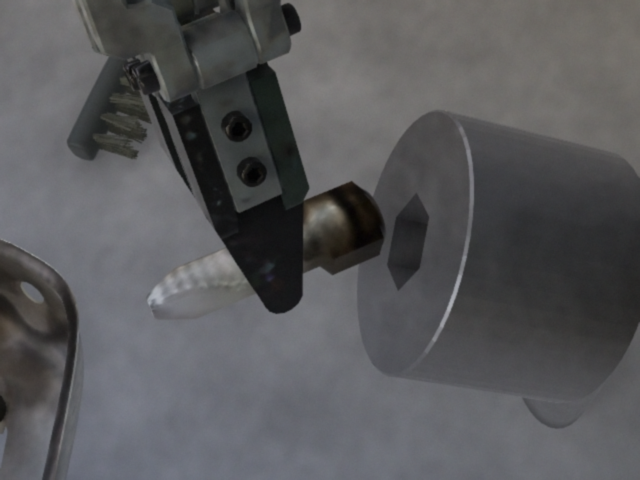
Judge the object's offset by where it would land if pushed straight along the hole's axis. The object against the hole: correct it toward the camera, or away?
toward the camera
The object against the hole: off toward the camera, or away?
away
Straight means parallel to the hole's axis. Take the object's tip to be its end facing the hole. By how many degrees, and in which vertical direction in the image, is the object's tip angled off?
33° up
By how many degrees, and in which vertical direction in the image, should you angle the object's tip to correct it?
33° down
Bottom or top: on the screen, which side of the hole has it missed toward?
top
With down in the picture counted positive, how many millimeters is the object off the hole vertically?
-4.6 mm
